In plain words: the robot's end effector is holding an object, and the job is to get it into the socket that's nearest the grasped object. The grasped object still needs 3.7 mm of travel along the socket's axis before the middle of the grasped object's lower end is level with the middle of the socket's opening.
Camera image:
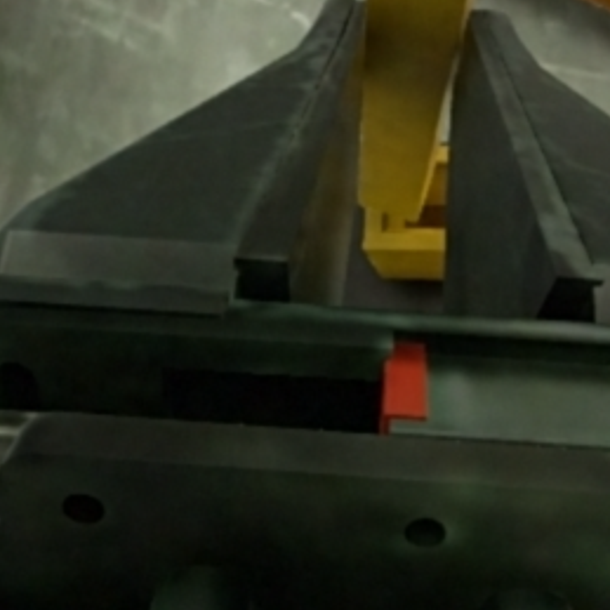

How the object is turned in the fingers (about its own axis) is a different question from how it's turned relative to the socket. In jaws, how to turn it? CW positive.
-14°
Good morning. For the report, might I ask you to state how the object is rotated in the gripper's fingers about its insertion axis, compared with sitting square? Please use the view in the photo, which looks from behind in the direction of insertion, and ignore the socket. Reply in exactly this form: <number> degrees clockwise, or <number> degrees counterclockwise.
14 degrees clockwise
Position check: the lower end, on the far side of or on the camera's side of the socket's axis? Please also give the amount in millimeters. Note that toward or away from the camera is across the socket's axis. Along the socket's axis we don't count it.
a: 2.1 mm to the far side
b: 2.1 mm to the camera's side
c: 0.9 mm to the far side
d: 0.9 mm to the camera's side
a
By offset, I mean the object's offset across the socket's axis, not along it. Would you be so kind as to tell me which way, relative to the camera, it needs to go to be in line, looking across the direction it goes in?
Toward the camera
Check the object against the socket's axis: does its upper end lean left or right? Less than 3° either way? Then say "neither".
right
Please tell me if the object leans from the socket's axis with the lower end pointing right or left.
left
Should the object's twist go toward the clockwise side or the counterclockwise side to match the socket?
counterclockwise
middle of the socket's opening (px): (420, 196)
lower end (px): (395, 191)
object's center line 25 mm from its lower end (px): (402, 145)
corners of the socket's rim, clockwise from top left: (387, 163), (457, 163), (456, 231), (383, 231)
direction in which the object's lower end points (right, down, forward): [-0.04, 0.41, 0.91]
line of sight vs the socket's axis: 19°
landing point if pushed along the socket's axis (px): (397, 196)
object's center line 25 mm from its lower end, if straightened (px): (380, 152)
